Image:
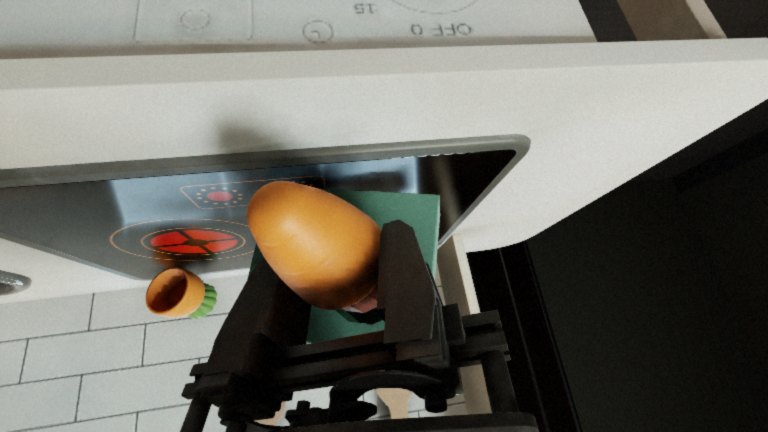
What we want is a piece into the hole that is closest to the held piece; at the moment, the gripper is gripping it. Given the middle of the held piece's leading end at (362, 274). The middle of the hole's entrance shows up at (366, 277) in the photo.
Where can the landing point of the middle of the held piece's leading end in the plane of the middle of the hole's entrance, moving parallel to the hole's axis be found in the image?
(363, 275)
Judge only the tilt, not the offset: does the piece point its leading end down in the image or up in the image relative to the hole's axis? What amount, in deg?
down, 8 deg
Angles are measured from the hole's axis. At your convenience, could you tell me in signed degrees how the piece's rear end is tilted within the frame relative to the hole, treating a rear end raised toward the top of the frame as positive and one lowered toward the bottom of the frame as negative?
+8°
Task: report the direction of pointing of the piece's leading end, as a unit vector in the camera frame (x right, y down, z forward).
[0.31, 0.43, 0.85]
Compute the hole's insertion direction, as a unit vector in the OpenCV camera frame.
[0.16, 0.31, 0.94]
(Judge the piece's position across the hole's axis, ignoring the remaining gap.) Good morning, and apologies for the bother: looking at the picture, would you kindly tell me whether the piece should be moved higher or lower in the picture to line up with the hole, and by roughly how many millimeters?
Lower, by 1.1 mm
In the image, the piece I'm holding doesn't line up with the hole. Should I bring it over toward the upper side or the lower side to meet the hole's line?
lower
